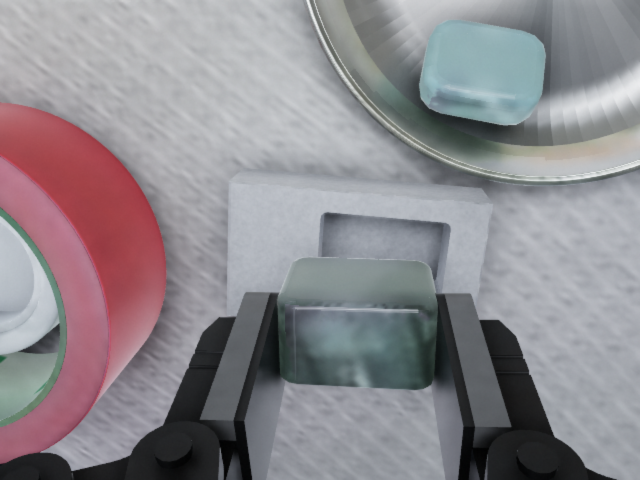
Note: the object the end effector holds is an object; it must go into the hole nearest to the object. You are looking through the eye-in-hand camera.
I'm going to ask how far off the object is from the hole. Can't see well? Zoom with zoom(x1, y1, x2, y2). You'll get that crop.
zoom(240, 110, 520, 390)
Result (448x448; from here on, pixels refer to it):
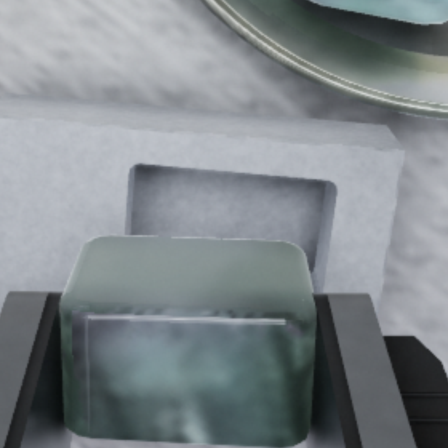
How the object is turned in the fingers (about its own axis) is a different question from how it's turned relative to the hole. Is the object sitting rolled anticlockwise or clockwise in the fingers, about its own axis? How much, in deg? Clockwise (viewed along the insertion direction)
Clockwise, 1.5 degrees
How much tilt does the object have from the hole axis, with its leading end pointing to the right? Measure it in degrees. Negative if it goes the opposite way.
0.2
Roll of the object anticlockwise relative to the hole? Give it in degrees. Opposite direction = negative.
3.8
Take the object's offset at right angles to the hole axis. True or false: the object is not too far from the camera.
True
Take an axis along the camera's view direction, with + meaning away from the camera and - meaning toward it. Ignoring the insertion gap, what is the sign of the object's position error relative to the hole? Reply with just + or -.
-
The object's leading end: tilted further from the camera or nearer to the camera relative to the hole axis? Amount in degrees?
Nearer, 1.0 degrees
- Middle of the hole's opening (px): [226, 236]
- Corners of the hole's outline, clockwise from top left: [129, 162], [338, 181], [320, 308], [120, 288]
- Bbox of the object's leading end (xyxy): [91, 231, 297, 355]
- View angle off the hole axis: 19.7 degrees
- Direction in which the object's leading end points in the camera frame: [0.10, -0.32, 0.94]
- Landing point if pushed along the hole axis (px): [198, 217]
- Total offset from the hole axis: 6.2 mm
